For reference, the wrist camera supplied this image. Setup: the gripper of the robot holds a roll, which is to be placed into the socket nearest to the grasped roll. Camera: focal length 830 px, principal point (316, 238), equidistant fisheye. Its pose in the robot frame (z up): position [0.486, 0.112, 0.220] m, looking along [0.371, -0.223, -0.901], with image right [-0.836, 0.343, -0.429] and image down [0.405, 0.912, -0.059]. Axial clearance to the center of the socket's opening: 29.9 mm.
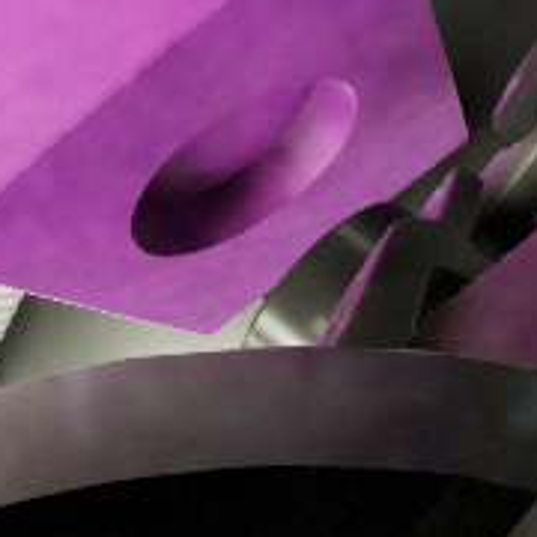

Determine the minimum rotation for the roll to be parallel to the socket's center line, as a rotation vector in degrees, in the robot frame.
[-2, 0, -14]

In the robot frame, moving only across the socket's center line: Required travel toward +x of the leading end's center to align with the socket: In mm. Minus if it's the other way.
-2.5

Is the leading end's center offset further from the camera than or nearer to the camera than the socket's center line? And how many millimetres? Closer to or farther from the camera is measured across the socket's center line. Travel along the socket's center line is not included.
Further, 1.9 mm

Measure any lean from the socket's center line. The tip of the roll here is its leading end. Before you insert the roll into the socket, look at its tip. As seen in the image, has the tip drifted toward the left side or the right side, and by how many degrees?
The left side, 13 degrees

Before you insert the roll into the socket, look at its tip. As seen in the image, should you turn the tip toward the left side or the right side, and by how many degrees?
The right side, 13 degrees

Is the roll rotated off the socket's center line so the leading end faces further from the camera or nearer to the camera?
Further

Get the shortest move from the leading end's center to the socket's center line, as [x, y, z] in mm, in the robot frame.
[-2.5, -0.7, 1.1]

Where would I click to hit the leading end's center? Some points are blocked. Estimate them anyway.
(325, 301)

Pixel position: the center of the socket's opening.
(248, 173)

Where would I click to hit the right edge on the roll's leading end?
(407, 212)

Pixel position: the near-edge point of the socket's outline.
(211, 119)

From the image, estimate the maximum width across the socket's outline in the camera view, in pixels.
266 px

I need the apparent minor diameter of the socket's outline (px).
111 px

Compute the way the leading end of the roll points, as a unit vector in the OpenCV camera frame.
[-0.70, -0.59, 0.41]

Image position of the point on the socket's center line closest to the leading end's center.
(332, 293)

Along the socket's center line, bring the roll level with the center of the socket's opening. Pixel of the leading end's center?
(241, 182)
